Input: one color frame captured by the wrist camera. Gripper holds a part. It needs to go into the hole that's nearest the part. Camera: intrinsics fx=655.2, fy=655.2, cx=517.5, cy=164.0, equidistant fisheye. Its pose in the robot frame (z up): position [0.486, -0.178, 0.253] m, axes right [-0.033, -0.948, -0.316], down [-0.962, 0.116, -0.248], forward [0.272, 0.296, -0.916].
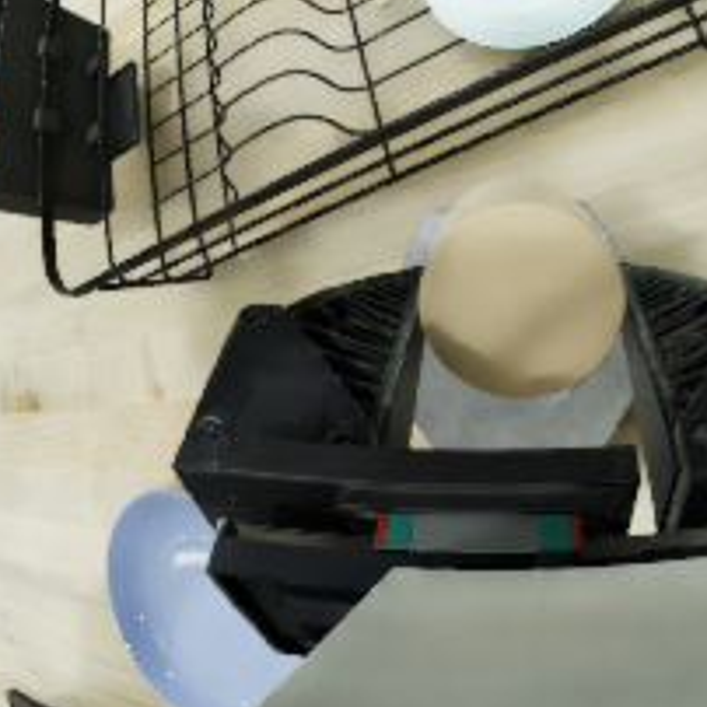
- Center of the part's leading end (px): (517, 255)
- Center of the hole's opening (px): (515, 341)
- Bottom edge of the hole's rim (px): (515, 416)
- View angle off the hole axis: 13 deg
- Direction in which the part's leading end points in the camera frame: [-0.03, -0.11, 0.99]
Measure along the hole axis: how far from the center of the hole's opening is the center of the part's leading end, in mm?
Can't tell exactly when looking along the axis: about 3 to 29 mm. A look from the side would settle it.
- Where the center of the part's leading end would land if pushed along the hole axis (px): (516, 252)
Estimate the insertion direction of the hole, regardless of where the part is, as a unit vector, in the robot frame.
[0.24, 0.32, -0.92]
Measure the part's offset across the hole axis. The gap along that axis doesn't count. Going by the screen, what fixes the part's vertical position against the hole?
Bring it lower
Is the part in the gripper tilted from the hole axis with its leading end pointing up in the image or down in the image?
Up
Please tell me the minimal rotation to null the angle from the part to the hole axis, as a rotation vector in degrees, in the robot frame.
[0, 8, 3]
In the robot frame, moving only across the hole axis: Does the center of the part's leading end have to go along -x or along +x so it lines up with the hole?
-x
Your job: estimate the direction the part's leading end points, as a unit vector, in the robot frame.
[0.38, 0.31, -0.87]
